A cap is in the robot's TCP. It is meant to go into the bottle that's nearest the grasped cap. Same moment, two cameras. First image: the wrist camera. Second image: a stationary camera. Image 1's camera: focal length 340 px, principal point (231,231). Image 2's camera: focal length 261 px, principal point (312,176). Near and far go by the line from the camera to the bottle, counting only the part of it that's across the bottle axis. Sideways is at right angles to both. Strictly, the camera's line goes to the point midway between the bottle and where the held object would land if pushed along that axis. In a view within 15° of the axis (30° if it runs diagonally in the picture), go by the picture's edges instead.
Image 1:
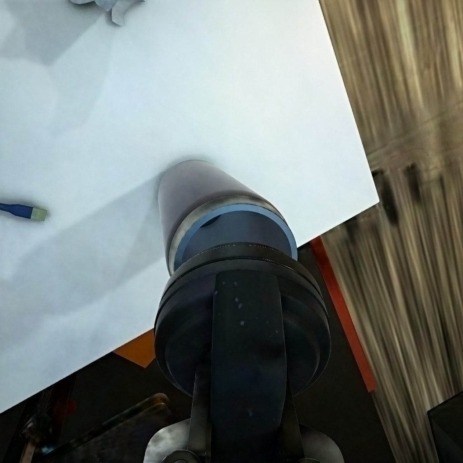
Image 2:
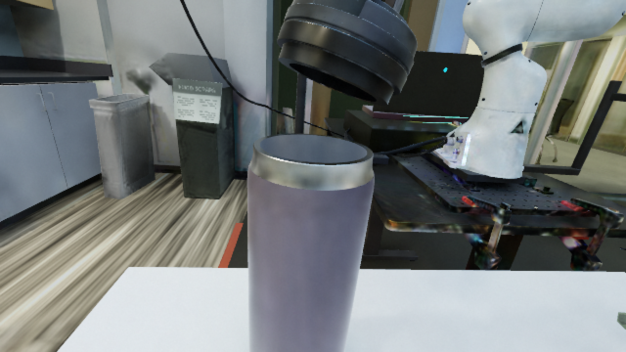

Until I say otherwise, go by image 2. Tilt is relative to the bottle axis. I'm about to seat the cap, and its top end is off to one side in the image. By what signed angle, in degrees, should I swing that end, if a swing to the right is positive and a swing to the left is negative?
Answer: -17°
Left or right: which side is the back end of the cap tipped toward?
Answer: Right
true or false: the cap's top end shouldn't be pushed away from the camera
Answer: true
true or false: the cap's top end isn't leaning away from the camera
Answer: false
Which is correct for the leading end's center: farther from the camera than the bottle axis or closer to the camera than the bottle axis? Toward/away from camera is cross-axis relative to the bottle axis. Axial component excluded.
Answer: Closer
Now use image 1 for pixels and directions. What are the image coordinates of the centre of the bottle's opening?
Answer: (238,265)
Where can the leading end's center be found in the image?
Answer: (241,300)
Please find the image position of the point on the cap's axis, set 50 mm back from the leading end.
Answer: (242,392)
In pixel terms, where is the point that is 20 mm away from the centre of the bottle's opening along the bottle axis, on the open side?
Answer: (247,280)
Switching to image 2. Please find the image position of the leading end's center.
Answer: (333,83)
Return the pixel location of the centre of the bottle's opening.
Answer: (313,146)
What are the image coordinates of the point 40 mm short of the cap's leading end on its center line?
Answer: (360,14)
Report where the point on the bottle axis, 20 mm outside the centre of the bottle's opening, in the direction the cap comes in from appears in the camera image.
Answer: (316,115)
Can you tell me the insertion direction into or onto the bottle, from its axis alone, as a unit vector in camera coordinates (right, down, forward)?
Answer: [-0.08, 0.93, 0.35]
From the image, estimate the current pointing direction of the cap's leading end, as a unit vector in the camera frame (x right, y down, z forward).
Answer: [-0.37, 0.90, 0.23]
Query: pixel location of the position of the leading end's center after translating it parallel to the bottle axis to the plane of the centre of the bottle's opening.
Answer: (326,148)
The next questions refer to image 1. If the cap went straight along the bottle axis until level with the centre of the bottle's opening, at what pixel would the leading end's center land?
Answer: (224,268)
